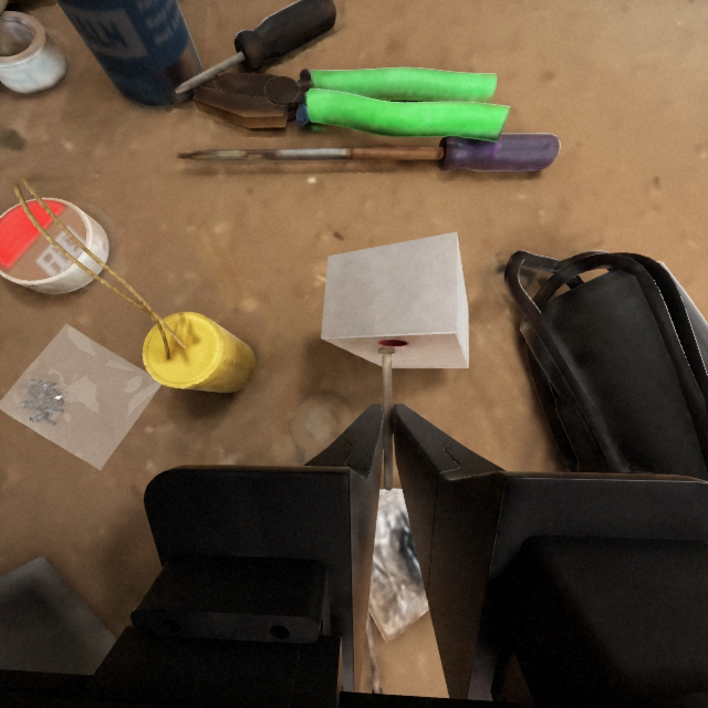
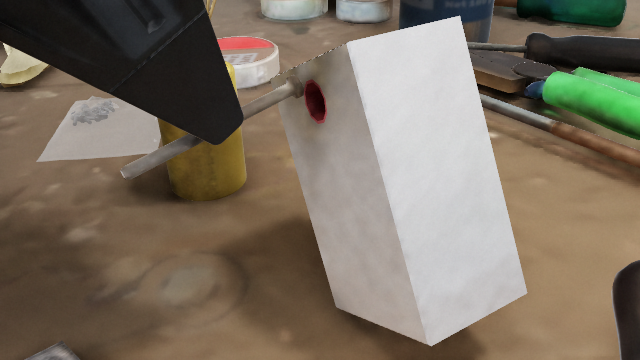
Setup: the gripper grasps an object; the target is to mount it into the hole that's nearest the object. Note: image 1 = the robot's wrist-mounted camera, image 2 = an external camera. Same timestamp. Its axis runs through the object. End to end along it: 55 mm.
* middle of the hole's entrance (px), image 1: (393, 343)
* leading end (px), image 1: (386, 347)
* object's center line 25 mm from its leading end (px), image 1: (387, 411)
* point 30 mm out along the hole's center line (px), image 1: (390, 418)
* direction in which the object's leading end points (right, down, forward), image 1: [-0.01, -1.00, 0.00]
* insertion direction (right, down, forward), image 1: [0.07, -0.98, 0.18]
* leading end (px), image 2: (299, 84)
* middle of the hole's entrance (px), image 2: (315, 101)
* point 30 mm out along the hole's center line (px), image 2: (219, 128)
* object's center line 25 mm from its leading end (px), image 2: (225, 122)
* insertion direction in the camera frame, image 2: [0.85, -0.30, 0.43]
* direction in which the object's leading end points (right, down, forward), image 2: [0.79, -0.48, 0.39]
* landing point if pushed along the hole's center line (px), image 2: (308, 82)
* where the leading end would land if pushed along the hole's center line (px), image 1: (387, 339)
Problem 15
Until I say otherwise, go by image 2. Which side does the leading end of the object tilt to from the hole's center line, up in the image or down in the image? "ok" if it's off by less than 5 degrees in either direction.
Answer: up
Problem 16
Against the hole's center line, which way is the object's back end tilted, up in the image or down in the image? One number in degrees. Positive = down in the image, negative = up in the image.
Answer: 11
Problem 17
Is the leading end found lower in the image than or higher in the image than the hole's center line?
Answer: higher
